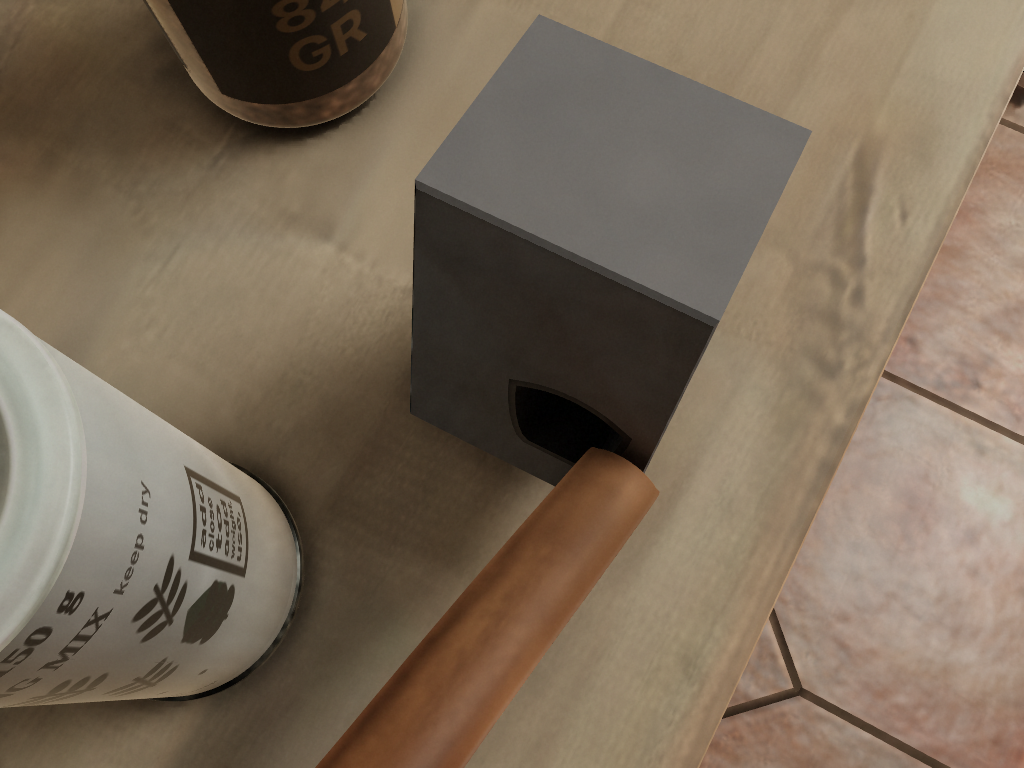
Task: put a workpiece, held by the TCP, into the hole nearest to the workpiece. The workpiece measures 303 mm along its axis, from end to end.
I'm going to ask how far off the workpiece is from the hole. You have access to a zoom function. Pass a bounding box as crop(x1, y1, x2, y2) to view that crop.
crop(440, 228, 980, 768)
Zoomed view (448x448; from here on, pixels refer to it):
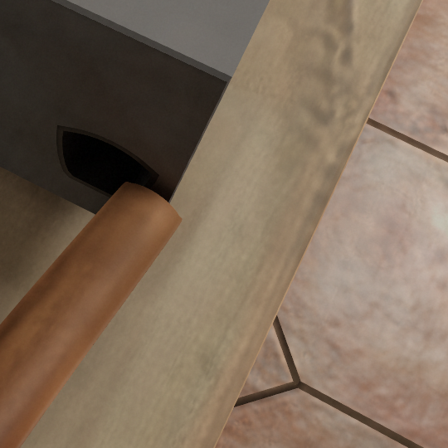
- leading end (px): (149, 211)
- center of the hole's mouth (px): (102, 166)
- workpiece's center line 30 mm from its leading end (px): (56, 328)
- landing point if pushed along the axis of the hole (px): (155, 199)
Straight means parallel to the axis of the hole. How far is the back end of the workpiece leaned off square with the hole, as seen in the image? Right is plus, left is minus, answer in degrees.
-10°
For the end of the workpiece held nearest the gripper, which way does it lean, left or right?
left
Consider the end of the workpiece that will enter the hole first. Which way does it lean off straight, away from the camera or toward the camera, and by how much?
Away from the camera, 8°
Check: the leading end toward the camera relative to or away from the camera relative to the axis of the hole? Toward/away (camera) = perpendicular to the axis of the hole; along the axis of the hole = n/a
away
